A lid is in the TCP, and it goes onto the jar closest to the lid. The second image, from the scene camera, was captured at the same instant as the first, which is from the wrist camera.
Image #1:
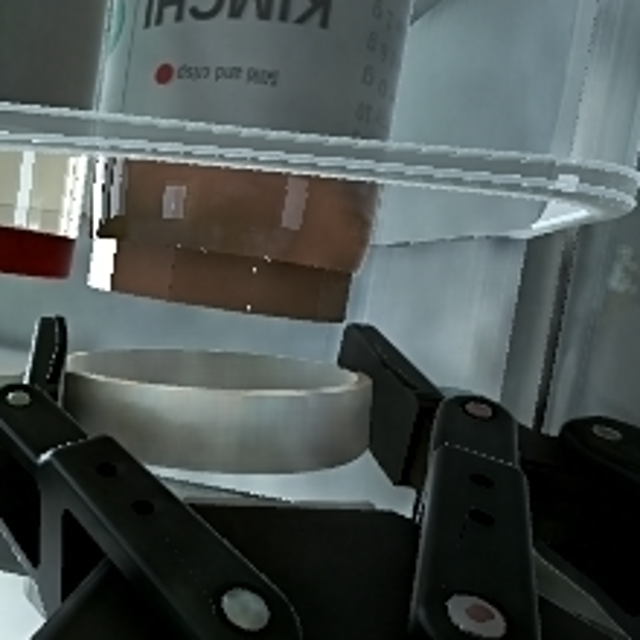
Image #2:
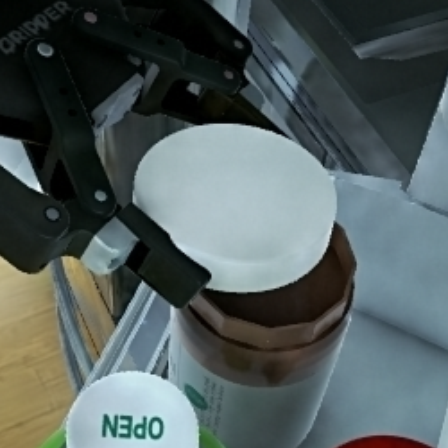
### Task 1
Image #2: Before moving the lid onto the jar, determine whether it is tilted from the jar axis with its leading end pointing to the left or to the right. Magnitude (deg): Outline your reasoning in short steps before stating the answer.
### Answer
Leading end at [232, 217]
10 mm back along its center line: [235, 198]
If it were straight, that would be at [234, 200]
The difference has a component of 0.4 px to the right
At about 2.75 px/mm, that's 0.4 / 2.75 = 0.1 mm
Its rear end leans asin(0.1 / 10) = 1° that way, so its leading end points to the left
So: left, 1°

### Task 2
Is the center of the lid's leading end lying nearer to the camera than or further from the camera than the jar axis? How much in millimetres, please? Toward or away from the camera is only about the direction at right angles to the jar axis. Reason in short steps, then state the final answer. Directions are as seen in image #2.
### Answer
Image #2: leading end at [232, 217], jar at [270, 256]
Image #1: leading end at [205, 365], jar at [211, 302]
Let g be the gap along the axis, d the offset away from image #2's camera, and s the offset to the right in image #2
s ≈ -16.8 mm
In image #2 it looks 11.6 mm out along the axis: 0.61 g + 0.79 d + 0.03 s = 11.6
In image #1 it looks 15.5 mm out along the axis: 1.0 g + 0.01 d - 0.04 s = 15.5
Solving: g = 14.8 mm, d = 3.9 mm
So: further, 3.9 mm

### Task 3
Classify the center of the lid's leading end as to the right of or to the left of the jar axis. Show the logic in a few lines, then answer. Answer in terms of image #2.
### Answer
Leading end at [232, 217], jar at [270, 256]
Gap along the axis ≈ 14.9 mm
Pushed straight on, it lands at [229, 241]
Its miss has a component of 43.4 px to the left
Scale that way ≈ 2.59 px/mm
Offset = 43.4 / 2.59 = 16.8 mm
So: left

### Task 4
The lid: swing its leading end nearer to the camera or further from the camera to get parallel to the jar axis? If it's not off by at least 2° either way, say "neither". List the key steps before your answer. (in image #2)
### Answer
Leading end at [232, 217]
10 mm back along its center line: [235, 198]
If it were straight, that would be at [234, 200]
The difference has a component of 2.4 px further from the camera
At about 2.09 px/mm, that's 2.4 / 2.09 = 1.1 mm
Its rear end leans asin(1.1 / 10) = 6° that way, so its leading end points nearer to the camera
So: further
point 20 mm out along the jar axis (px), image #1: [200, 374]
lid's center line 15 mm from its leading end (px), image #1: [203, 426]
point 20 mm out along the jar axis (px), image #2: [277, 224]
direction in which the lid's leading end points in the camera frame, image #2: [-0.13, 0.67, 0.73]
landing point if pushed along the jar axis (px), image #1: [214, 305]
